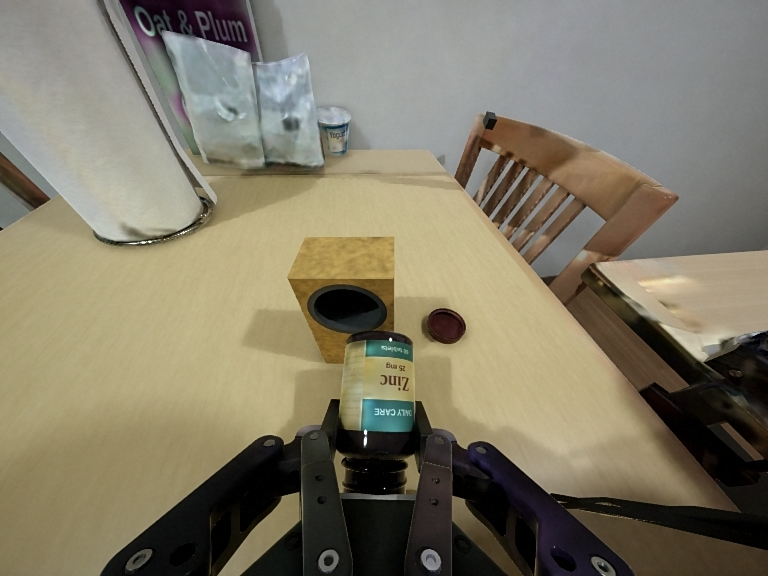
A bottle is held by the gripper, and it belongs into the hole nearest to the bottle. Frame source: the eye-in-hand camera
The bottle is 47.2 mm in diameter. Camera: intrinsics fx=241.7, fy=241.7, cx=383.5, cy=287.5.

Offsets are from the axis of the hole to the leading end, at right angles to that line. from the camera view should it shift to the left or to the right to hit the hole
to the left
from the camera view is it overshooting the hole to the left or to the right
to the right
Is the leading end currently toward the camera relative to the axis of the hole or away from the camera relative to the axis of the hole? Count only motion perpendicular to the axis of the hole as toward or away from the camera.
away
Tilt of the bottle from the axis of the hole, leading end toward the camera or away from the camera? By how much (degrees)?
toward, 15 deg
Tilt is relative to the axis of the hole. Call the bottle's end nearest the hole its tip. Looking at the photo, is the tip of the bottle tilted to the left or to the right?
To the left.
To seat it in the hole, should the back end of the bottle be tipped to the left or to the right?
left
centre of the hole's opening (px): (347, 312)
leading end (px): (380, 339)
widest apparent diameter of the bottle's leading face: 64 px
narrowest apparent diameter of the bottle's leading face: 18 px
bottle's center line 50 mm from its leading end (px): (376, 419)
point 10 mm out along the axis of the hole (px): (345, 323)
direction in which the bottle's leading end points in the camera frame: [0.03, -0.88, 0.47]
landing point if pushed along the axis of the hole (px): (380, 322)
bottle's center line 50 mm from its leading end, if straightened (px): (375, 416)
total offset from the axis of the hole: 27 mm
